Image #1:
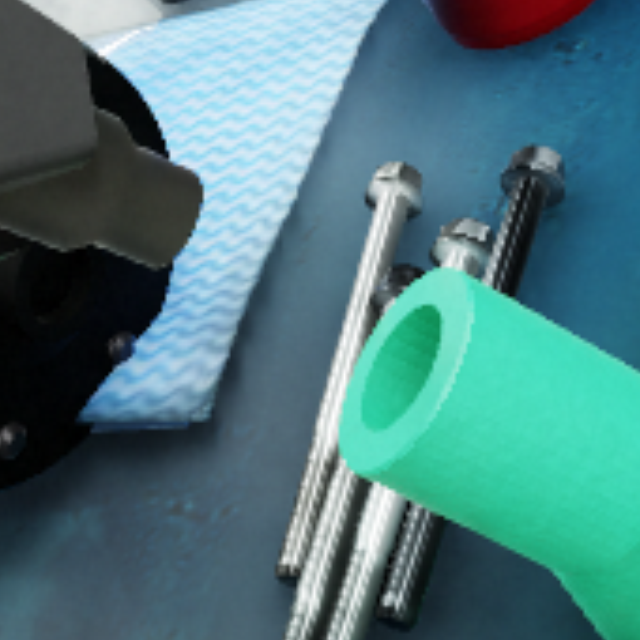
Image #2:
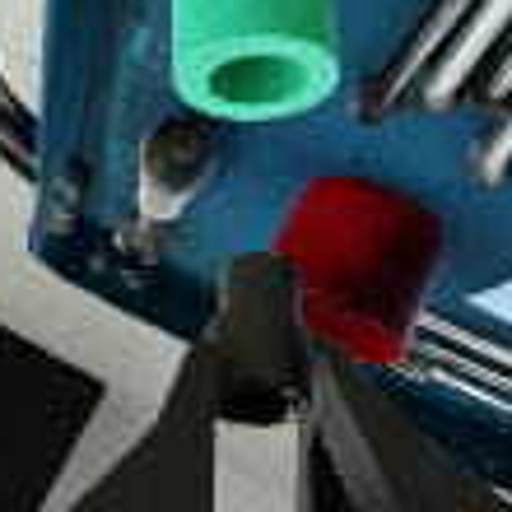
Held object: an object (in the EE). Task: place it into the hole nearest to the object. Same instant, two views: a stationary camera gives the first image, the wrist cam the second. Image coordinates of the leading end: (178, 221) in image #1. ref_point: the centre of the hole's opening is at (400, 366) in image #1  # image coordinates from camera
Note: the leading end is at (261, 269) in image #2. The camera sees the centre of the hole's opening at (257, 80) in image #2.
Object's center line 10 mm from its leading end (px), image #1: (103, 189)
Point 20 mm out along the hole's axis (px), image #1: (267, 296)
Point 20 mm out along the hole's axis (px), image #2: (266, 184)
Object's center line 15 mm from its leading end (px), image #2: (259, 350)
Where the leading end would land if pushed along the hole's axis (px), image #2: (248, 88)
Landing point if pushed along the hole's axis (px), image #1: (409, 345)

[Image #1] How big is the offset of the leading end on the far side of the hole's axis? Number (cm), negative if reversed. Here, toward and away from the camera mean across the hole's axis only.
0.05

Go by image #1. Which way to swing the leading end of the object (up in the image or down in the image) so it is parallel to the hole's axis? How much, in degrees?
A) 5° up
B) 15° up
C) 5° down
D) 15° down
C

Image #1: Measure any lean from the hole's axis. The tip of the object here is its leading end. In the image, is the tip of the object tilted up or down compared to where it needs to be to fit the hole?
up

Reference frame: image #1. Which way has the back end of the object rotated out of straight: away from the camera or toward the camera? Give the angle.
Toward the camera, 12°

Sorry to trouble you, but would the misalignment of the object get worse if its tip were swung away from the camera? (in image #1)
Yes

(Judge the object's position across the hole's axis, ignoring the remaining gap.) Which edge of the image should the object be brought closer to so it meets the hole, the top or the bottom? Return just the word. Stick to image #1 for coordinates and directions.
bottom

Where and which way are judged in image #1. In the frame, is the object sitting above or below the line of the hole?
Above
